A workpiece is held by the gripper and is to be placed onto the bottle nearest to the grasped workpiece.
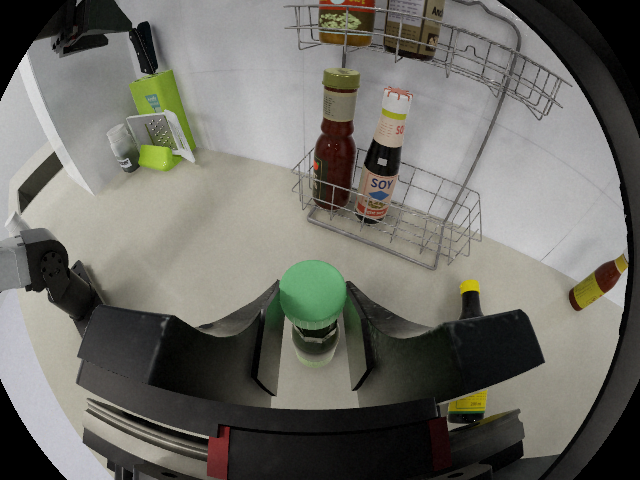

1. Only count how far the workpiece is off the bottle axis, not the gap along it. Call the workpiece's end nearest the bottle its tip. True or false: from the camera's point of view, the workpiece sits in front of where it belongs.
False

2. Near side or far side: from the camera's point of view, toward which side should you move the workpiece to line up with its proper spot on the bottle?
Near side

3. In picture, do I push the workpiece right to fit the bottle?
Yes
